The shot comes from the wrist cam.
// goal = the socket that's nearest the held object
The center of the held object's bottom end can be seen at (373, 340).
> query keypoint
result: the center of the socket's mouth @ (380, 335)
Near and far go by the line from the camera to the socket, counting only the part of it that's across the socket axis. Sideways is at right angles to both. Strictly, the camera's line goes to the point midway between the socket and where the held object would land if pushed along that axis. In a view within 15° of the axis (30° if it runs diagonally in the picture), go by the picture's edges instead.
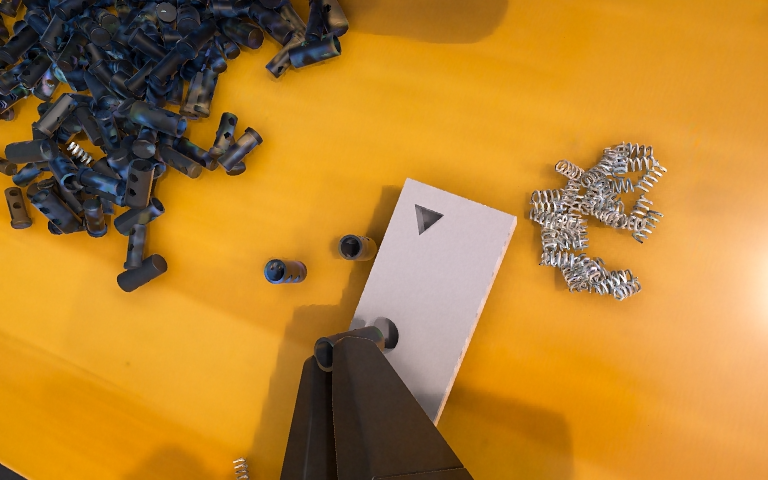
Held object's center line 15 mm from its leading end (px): (334, 351)
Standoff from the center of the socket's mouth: 15.7 mm
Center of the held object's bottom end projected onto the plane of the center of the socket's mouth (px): (387, 333)
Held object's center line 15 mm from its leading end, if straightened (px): (356, 349)
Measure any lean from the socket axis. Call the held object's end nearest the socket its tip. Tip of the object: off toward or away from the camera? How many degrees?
Toward, 24°
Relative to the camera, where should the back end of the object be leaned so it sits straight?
Toward the camera
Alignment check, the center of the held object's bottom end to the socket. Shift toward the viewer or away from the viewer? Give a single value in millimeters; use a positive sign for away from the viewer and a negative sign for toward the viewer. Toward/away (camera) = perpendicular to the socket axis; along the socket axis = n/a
2.3
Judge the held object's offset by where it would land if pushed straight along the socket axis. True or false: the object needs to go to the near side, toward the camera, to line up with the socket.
False
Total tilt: 25°
